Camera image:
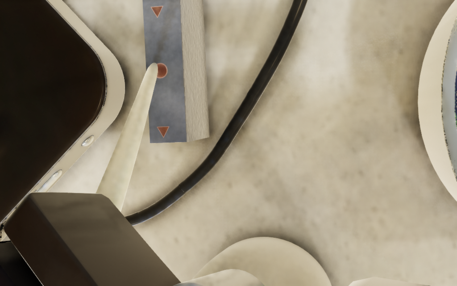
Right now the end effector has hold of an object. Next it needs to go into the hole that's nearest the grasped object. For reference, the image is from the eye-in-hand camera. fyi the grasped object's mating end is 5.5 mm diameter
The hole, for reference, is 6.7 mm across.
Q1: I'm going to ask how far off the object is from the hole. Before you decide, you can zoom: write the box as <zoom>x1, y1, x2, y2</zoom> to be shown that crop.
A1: <zoom>90, 20, 190, 120</zoom>
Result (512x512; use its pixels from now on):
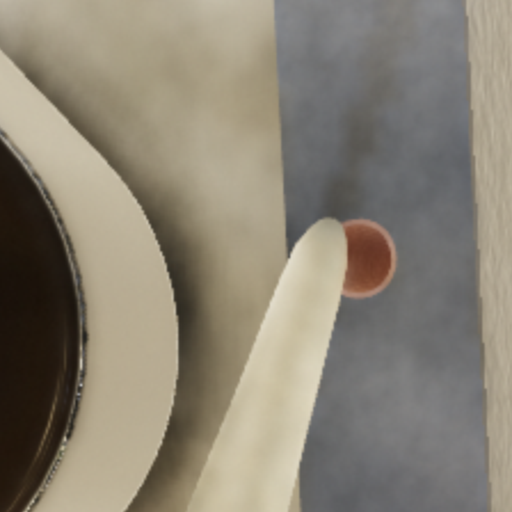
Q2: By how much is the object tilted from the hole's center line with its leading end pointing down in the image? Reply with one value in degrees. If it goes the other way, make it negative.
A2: -11
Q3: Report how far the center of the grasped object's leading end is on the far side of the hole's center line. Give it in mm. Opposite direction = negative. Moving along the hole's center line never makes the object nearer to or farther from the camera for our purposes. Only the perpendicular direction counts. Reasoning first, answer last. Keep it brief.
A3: Leading end at (329, 229), hole at (358, 258)
Gap along the axis ≈ 0.9 mm
Pushed straight in, it lands at (332, 230)
Its miss has a component of 31.1 px farther from the camera
Scale that way ≈ 9.6 px/mm
Offset = 31.1 / 9.6 = 3.2 mm
=> 3.2
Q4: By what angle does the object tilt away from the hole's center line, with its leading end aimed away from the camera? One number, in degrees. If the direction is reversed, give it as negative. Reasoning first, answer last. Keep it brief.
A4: Leading end at (329, 229)
50 mm back along its center line: (291, 341)
If it were straight, that would be at (125, 179)
The difference has a component of 179.1 px closer to the camera
At about 11.59 px/mm, that's 179.1 / 11.59 = 15.5 mm
Its back end leans asin(15.5 / 50) = 18° that way, so its leading end points farther from the camera
=> 18
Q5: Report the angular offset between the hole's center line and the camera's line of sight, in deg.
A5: 19 deg
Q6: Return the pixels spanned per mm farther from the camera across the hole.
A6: 9.6
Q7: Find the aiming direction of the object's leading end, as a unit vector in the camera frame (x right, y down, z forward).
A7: [-0.07, -0.32, 0.94]
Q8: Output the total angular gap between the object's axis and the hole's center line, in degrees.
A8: 21 deg
